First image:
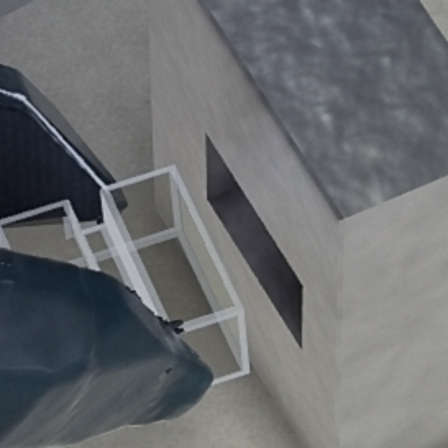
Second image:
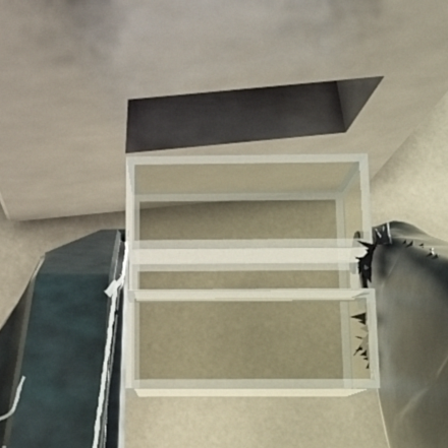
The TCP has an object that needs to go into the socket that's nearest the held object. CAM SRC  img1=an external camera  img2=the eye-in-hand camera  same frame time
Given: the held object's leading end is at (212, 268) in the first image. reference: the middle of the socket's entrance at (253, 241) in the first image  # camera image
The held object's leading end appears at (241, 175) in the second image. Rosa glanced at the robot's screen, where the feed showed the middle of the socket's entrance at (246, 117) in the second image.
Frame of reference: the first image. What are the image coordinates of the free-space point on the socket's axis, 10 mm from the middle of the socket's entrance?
(191, 267)
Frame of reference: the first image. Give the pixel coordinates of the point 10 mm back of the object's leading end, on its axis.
(146, 289)
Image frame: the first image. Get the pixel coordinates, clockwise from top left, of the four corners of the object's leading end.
(174, 164), (243, 308), (249, 372), (181, 229)
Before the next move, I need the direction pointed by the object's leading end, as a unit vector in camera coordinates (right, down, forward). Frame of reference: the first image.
[0.92, -0.31, 0.23]
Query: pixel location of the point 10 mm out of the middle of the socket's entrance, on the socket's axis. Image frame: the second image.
(257, 192)
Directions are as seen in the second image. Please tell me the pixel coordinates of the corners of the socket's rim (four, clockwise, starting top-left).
(127, 99), (384, 75), (345, 132), (125, 153)
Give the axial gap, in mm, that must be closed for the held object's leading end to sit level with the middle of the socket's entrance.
6 mm
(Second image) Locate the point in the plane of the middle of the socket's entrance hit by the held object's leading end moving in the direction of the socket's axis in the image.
(234, 130)
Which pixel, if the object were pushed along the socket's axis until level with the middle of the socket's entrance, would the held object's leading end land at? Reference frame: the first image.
(250, 252)
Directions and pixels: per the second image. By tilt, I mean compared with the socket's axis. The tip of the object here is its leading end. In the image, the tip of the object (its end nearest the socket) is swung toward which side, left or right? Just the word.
right
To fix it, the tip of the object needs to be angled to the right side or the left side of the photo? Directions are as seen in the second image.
It needs to be angled to the left side.
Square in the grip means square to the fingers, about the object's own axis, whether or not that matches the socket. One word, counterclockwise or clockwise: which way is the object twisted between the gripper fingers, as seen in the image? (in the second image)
counterclockwise
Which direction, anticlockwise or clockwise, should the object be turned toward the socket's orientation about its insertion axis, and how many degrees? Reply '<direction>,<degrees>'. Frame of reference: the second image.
clockwise,4.4
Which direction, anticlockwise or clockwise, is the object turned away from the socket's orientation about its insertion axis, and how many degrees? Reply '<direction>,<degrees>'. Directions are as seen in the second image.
anticlockwise,4.4
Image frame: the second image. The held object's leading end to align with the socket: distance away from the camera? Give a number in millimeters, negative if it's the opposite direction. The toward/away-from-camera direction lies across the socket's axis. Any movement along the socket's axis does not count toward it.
-4
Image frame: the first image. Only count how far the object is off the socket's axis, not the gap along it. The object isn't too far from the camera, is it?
Yes, it is.
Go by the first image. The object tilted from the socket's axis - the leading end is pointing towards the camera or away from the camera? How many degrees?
towards, 4.9°
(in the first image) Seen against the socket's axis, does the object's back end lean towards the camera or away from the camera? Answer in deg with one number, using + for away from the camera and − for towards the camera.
4.9
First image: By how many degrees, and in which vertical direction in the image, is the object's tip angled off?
4.7° down
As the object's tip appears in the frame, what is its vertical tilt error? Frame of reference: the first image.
Tip tilted down
